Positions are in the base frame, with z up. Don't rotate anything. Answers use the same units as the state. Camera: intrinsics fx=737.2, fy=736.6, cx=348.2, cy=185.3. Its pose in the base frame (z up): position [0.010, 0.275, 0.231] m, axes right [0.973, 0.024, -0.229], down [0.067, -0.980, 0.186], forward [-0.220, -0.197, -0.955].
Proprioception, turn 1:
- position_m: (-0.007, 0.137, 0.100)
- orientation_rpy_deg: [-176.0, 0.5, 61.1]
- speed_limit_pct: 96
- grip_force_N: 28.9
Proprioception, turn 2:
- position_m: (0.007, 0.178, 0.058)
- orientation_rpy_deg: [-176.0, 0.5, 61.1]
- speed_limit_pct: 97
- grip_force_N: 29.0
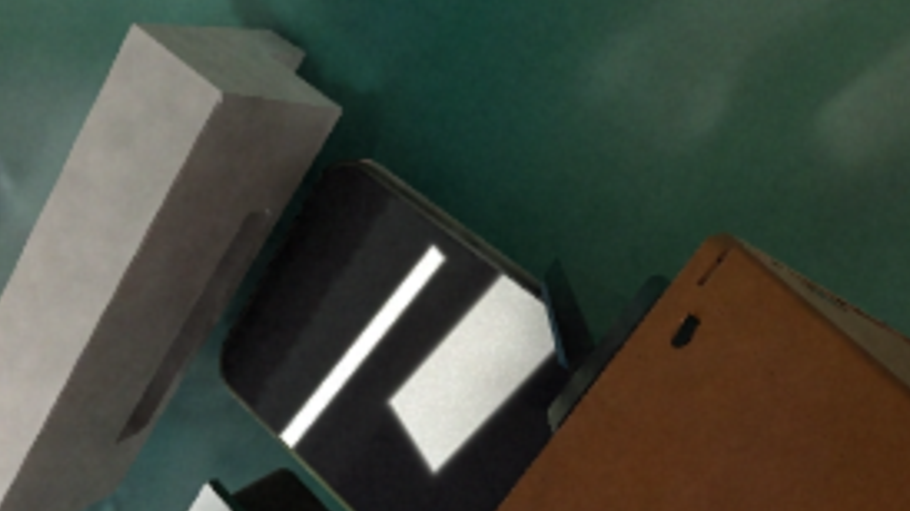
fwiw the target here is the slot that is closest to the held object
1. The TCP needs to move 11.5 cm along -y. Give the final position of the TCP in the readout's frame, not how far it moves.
(0.007, 0.063, 0.058)

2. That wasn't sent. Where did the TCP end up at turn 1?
(-0.007, 0.137, 0.100)

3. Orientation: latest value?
[-176.0, 0.5, 61.1]

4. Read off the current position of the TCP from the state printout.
(0.007, 0.178, 0.058)
